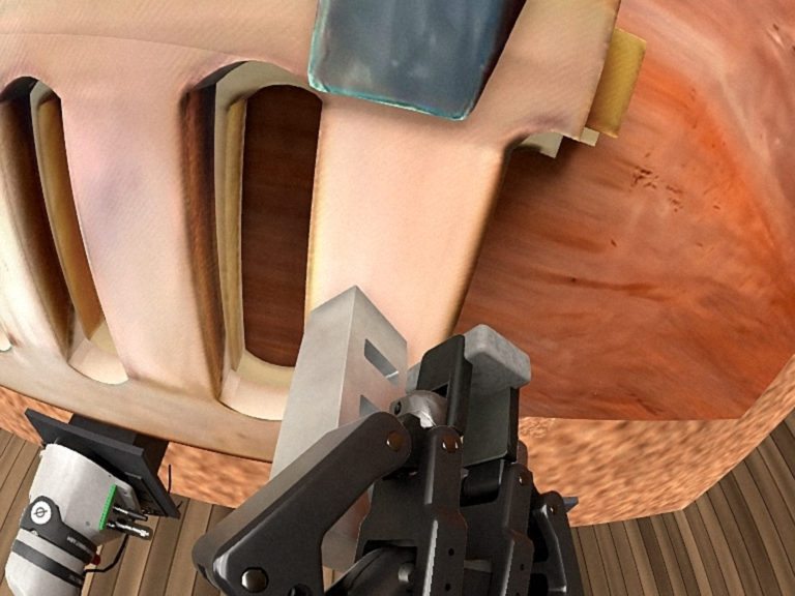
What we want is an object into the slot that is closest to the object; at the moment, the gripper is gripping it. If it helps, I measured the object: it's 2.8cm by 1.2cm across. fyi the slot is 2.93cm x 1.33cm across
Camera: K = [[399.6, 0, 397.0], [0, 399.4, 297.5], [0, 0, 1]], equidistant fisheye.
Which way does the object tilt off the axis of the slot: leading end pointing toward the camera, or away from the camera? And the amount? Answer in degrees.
20 degrees away
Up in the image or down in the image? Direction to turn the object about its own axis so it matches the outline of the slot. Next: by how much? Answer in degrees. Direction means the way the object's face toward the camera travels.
1 degree up
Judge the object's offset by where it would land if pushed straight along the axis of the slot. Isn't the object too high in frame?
Yes
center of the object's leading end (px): (429, 395)
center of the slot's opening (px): (380, 422)
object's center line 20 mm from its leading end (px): (464, 377)
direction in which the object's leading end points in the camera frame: [-0.61, 0.50, 0.61]
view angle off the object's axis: 49 degrees
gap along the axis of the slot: 25.8 mm
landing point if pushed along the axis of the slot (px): (378, 417)
